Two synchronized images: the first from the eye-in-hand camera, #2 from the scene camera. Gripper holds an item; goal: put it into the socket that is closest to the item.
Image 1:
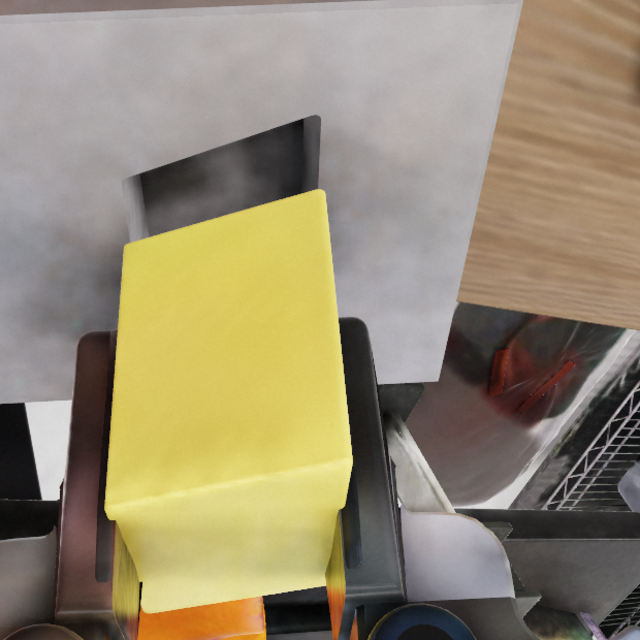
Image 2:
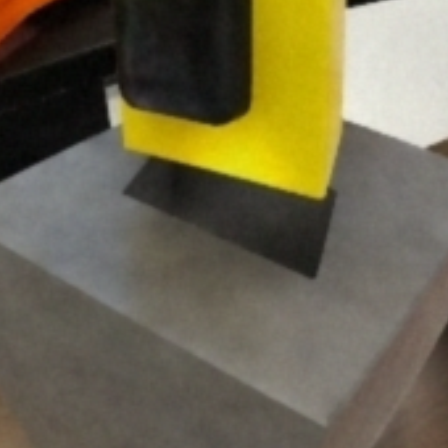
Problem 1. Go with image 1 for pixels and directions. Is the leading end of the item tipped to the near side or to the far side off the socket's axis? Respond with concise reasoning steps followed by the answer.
If it were straight, the item would be seen about 47° from end-on
It's seen about 54° from end-on
Its back end leans 54 - 47 = 7° to the far side, so its leading end points to the near side
So: Near side

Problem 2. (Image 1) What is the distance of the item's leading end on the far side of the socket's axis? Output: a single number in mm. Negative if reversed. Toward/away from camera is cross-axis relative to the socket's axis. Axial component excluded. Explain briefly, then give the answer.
Image 1: leading end at (226, 303), socket at (224, 251)
Image 2: leading end at (235, 140), socket at (232, 191)
Let g be the gap along the axis, d the offset away from image 1's camera, and s the offset to the right in image 1
s ≈ 0.1 mm
In image 1 it looks 7.6 mm out along the axis: 0.69 g + 0.72 d = 7.6
In image 2 it looks -0.4 mm across the axis (right is positive): -0.85 d - 0.53 s = -0.4
Solving: g = 10.6 mm, d = 0.4 mm
So: 0.4

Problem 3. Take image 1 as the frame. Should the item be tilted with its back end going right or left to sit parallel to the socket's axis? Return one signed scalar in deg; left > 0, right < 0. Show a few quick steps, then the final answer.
Leading end at (226, 303)
30 mm back along its center line: (232, 492)
If it were straight, that would be at (233, 479)
The difference has a component of 1.4 px left
At about 7.91 px/mm, that's 1.4 / 7.91 = 0.2 mm
Its back end leans asin(0.2 / 30) = 0° that way
So: 0

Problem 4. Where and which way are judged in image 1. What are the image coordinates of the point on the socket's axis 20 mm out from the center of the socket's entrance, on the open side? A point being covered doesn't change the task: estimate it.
(227, 350)

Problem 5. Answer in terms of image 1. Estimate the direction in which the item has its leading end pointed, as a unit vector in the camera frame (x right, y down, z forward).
[-0.05, -0.81, 0.58]

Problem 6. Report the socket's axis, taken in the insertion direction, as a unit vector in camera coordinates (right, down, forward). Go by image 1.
[-0.05, -0.73, 0.68]

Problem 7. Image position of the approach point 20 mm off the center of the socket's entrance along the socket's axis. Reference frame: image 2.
(241, 92)

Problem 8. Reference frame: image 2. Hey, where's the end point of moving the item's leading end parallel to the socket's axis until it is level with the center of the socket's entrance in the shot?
(230, 190)

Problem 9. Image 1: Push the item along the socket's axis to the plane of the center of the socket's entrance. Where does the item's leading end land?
(224, 253)

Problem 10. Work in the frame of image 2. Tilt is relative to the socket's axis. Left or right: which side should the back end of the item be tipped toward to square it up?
Right

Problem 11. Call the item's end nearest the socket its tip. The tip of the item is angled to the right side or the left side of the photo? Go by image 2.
It is angled to the right side.
